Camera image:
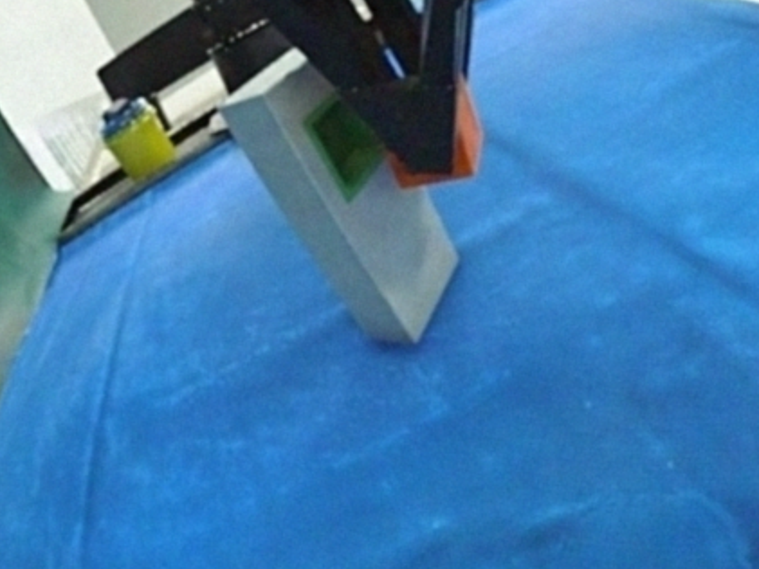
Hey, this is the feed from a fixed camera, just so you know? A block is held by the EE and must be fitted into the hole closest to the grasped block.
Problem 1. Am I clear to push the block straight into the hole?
Not yet. Tilt the block's rear end 3° down in the image and 13° toward the camera, pivoting on its leading end. Move the block 2.4 mm up in the image and 6.4 mm toward the camera. Then push it straight in.
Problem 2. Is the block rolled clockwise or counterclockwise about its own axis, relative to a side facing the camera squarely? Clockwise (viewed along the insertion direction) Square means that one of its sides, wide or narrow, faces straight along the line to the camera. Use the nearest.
counterclockwise
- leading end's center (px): (396, 137)
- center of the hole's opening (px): (351, 136)
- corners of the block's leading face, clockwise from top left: (392, 87), (417, 149), (400, 190), (370, 122)
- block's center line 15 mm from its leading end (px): (439, 128)
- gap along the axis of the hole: 13.5 mm
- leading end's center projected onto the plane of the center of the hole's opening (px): (364, 142)
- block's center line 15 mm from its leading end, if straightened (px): (435, 131)
